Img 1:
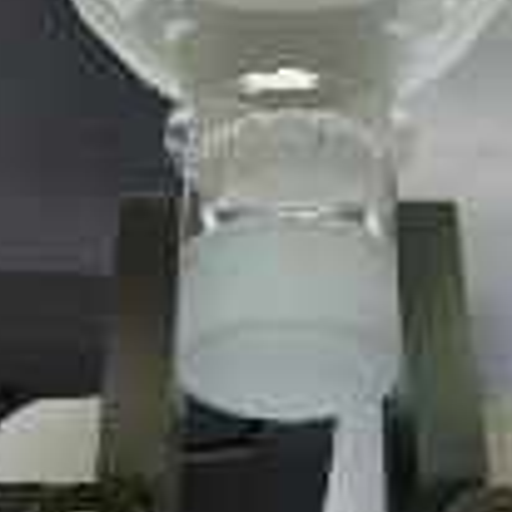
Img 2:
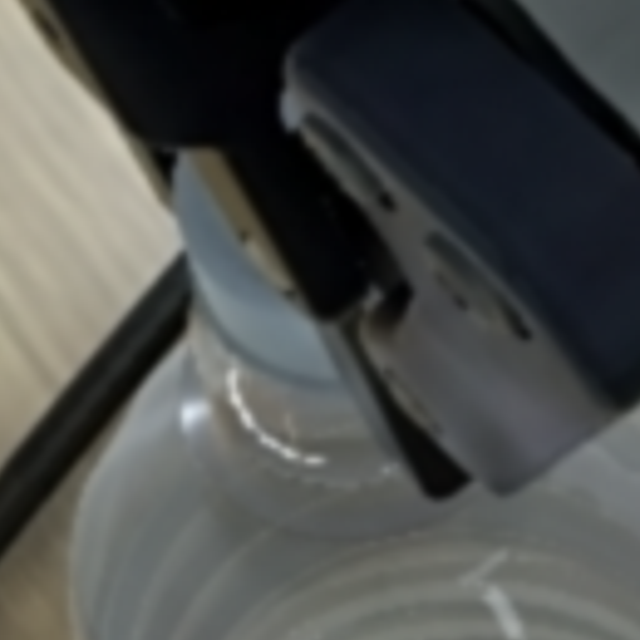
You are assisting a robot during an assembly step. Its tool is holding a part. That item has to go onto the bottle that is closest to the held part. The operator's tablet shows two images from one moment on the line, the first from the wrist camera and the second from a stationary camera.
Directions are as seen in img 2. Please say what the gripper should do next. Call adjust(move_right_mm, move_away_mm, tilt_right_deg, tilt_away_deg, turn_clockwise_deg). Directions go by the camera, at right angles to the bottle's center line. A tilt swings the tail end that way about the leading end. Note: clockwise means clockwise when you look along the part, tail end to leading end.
adjust(-3.2, -1.4, 5, 3, 0)
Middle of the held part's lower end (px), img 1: (289, 283)
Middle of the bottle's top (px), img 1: (291, 223)
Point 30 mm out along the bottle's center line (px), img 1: (293, 465)
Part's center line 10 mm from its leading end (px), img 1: (289, 356)
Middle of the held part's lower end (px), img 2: (365, 241)
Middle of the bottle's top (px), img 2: (339, 306)
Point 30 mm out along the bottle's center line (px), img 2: (288, 83)
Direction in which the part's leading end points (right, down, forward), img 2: [0.26, 0.54, 0.80]
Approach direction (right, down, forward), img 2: [0.18, 0.60, 0.78]
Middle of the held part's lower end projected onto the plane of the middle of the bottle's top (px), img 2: (375, 283)
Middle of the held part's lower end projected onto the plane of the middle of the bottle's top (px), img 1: (289, 237)
